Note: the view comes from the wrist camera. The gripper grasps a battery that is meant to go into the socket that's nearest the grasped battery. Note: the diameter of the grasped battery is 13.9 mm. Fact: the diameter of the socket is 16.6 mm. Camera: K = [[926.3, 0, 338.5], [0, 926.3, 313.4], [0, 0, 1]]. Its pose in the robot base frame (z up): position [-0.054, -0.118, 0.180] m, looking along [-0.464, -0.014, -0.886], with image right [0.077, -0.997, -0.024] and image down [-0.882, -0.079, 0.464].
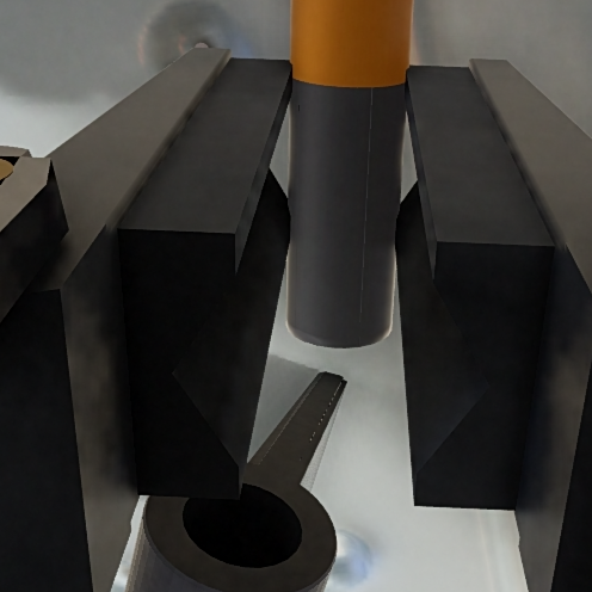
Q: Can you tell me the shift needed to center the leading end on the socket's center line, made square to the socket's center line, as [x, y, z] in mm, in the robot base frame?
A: [1.1, 5.5, 8.9]

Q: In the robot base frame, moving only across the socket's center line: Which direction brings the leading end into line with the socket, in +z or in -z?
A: +z

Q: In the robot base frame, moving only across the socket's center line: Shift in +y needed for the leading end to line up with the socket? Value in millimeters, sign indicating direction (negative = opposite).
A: +5.5

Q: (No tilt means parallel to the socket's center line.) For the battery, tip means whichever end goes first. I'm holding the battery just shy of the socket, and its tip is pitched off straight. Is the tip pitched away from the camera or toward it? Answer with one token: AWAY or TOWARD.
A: TOWARD

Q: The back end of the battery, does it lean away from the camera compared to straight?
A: Yes

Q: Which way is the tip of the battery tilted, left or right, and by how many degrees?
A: Right, 14 degrees

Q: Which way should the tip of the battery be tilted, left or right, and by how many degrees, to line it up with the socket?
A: Left, 14 degrees

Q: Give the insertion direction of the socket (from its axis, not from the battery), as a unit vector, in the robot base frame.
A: [-0.98, 0.19, 0.00]

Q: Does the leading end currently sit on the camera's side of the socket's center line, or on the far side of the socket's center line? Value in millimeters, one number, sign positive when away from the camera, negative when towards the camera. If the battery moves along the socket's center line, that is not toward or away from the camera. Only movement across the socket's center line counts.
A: +9.4

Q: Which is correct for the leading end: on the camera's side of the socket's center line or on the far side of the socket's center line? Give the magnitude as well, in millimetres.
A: far side, 9.4 mm
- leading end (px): [338, 330]
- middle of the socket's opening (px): [243, 522]
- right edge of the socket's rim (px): [301, 540]
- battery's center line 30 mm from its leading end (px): [348, 103]
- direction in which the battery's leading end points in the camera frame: [-0.04, 0.91, 0.41]
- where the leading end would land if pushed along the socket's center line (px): [287, 491]
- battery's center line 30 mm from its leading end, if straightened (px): [407, 116]
